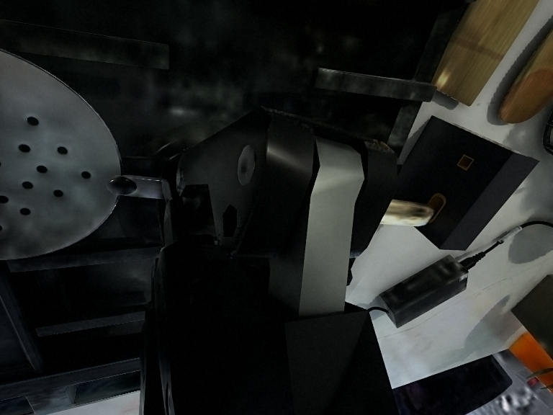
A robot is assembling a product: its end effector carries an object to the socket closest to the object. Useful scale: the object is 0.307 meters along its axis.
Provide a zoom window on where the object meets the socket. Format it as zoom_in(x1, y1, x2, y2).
zoom_in(390, 160, 490, 260)
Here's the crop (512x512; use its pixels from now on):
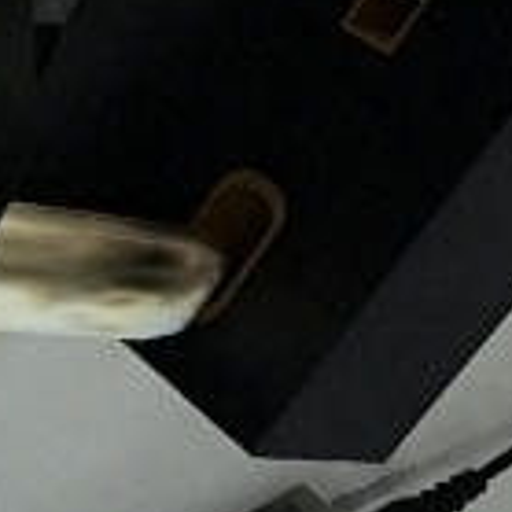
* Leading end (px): [193, 286]
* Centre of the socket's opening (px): [219, 246]
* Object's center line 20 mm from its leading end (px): [114, 277]
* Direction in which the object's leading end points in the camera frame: [0.86, 0.08, 0.51]
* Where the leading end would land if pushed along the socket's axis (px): [197, 286]
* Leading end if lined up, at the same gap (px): [214, 246]
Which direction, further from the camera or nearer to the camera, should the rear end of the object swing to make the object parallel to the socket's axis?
Further
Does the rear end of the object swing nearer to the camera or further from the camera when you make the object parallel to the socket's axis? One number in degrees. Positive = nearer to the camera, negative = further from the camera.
-3
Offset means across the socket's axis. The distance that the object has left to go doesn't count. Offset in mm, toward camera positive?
-2.5 mm
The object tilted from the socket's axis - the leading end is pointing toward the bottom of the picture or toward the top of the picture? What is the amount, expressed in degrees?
0 degrees
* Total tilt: 3 degrees
